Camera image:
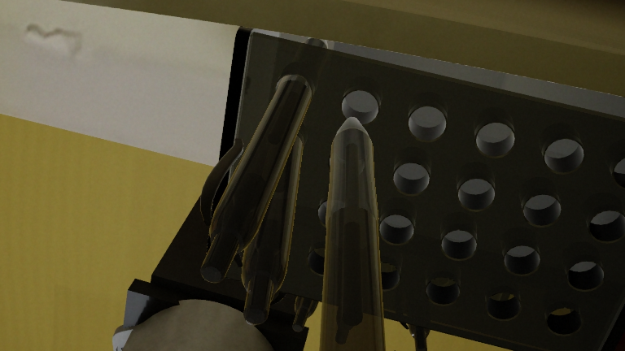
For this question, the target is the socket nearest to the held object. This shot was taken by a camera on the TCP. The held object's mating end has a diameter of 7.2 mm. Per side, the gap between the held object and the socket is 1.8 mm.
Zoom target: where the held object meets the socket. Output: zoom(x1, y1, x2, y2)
zoom(270, 40, 440, 210)
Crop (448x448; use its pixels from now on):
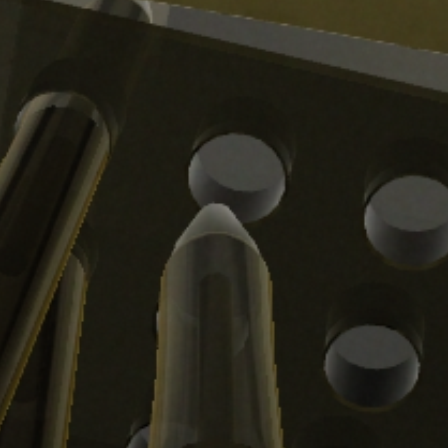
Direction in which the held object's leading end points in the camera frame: [0.05, -0.46, 0.89]
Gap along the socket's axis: 19.5 mm
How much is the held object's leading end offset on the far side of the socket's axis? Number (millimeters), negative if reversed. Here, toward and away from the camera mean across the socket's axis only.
-3.6
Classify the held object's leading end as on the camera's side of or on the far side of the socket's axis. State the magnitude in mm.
Camera's side, 3.6 mm
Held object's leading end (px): (215, 216)
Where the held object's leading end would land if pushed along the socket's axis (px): (234, 149)
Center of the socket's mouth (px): (236, 180)
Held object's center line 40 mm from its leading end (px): (215, 404)
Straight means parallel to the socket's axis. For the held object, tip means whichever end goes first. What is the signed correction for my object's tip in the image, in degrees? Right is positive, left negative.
6°
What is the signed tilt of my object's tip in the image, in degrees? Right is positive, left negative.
-6°
